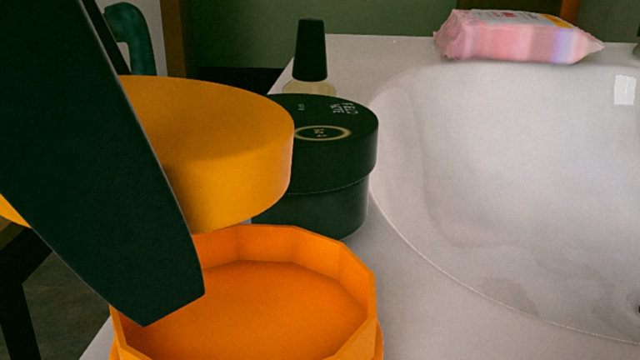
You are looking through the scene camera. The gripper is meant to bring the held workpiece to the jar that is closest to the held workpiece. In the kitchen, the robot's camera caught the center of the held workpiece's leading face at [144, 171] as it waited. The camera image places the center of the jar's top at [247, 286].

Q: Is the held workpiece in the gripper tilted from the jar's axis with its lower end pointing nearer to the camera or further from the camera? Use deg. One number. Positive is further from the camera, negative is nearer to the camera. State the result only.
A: -1
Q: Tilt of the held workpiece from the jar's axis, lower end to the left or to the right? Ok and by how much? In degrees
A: Left, 5 degrees
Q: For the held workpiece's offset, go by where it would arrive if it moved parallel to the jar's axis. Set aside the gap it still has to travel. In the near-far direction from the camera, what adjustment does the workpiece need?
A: Move it nearer the camera.
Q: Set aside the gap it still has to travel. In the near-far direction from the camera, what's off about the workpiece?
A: It's too far from the camera.
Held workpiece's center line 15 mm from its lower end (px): [143, 114]
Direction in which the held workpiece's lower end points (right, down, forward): [-0.10, 0.92, 0.38]
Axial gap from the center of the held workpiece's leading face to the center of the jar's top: 26.3 mm
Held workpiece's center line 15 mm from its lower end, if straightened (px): [137, 114]
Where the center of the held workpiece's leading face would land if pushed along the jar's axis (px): [156, 259]
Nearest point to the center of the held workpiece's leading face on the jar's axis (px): [242, 194]
